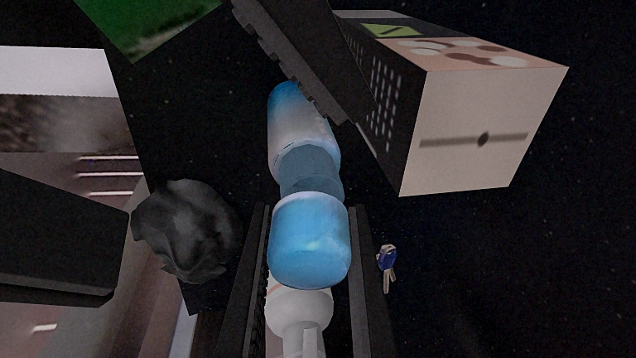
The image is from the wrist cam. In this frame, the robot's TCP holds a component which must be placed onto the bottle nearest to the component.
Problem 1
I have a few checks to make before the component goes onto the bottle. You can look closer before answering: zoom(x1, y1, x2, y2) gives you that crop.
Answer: zoom(220, 130, 400, 310)
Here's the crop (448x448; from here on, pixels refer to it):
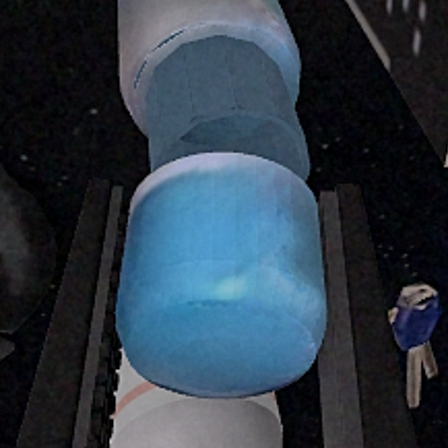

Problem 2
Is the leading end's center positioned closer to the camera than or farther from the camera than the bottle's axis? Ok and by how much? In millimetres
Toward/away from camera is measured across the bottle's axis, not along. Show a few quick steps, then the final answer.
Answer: Leading end at (224, 219), bottle at (232, 174)
Gap along the axis ≈ 5.0 mm
Pushed straight on, it lands at (221, 202)
Its miss has a component of 25.6 px farther from the camera
Scale that way ≈ 3.59 px/mm
Offset = 25.6 / 3.59 = 7.1 mm
Final answer: Farther, 7.1 mm

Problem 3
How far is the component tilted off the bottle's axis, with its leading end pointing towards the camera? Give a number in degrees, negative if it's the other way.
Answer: 5

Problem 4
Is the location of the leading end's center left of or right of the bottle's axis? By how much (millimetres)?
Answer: Left, 3.5 mm

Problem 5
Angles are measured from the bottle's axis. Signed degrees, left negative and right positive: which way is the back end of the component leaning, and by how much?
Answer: -9°

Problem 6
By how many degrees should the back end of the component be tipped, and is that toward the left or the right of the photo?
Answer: 9°, toward the right.

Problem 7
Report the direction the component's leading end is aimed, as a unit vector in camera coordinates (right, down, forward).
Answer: [0.00, -0.67, 0.74]

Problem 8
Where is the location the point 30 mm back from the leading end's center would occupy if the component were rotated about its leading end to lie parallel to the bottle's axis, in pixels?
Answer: (246, 341)
